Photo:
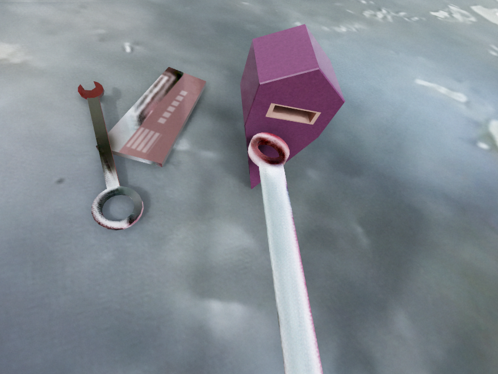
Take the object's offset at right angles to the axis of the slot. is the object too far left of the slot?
yes

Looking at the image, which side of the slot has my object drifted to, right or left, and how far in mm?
Left, 17.7 mm

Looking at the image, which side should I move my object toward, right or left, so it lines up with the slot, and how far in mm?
Right, 17.7 mm

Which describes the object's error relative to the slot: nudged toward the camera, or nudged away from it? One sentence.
It's nudged away from the camera.

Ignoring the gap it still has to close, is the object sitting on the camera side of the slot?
No

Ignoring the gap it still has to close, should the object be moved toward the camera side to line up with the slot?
Yes

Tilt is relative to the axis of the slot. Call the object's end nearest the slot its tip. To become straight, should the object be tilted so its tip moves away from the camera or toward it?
It should be tilted so its tip moves toward the camera.
